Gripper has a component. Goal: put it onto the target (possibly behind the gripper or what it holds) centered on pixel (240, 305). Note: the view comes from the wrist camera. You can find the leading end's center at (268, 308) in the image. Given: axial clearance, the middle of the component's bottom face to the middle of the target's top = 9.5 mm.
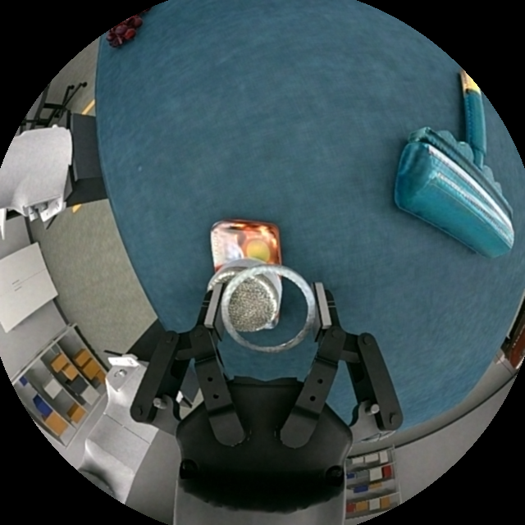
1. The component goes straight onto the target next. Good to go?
No. Tilt the component's back end 16° away from the camera, pivoting on its leading end. Shift the component 19.8 mm left and 11.9 mm away from the camera. Then slide it straight on.
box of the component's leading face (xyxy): [223, 263, 313, 347]
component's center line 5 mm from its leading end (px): (268, 311)
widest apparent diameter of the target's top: 73 px
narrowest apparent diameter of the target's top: 58 px
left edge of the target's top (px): (206, 292)
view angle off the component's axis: 20°
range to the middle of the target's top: 14.6 cm
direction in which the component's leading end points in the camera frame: [0.06, -0.11, 0.99]
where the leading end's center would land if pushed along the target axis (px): (270, 301)
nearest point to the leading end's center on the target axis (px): (237, 312)
